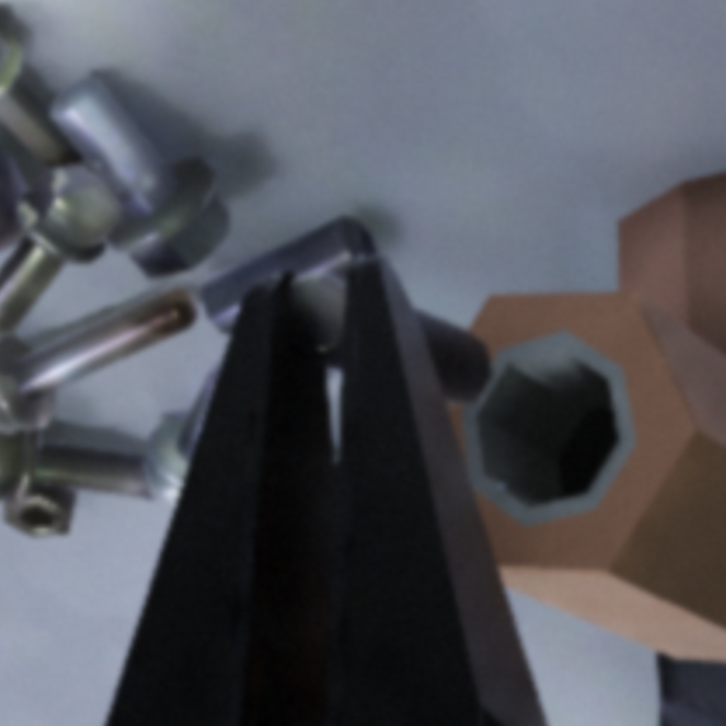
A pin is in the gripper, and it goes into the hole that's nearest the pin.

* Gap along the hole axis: 4.9 mm

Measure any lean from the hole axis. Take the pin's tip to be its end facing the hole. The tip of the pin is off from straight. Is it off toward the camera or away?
away
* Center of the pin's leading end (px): [457, 368]

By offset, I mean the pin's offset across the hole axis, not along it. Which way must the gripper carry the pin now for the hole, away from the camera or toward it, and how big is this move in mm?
Toward the camera, 4.5 mm.

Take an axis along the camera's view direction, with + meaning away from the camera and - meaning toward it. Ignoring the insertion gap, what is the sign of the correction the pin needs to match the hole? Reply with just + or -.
-
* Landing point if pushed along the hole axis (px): [493, 389]
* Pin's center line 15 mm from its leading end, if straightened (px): [334, 298]

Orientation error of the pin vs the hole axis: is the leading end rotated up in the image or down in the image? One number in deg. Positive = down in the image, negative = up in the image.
-4
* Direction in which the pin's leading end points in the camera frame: [0.43, 0.31, 0.85]
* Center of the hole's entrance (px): [546, 427]
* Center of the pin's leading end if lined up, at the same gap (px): [511, 407]
